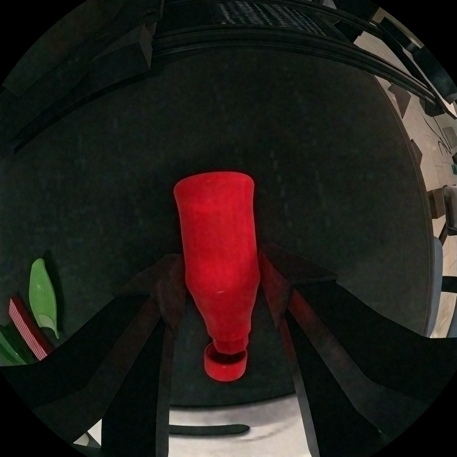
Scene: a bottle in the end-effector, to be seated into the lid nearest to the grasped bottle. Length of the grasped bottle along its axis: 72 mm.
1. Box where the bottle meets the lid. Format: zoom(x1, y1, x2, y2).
zoom(150, 220, 300, 370)
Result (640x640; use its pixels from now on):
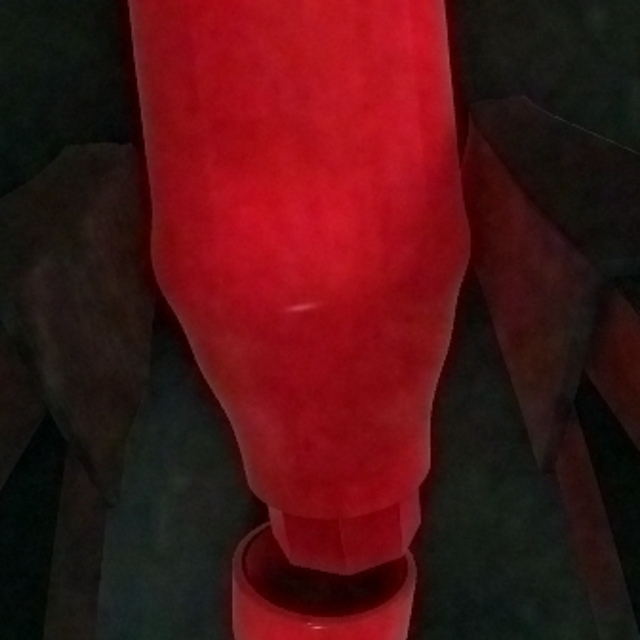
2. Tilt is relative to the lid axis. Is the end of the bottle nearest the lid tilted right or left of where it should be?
right
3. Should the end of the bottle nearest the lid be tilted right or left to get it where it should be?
left
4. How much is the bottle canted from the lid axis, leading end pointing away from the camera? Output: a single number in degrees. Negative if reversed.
1.0
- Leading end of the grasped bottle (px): (346, 529)
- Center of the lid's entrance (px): (324, 562)
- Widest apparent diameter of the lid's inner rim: 156 px
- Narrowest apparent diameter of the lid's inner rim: 96 px
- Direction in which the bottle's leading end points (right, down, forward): [0.10, 0.99, 0.06]
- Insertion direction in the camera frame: [-0.06, 1.00, 0.05]
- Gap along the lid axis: 5.2 mm
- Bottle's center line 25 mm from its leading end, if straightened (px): (362, 326)
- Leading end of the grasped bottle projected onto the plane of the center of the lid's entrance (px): (343, 563)
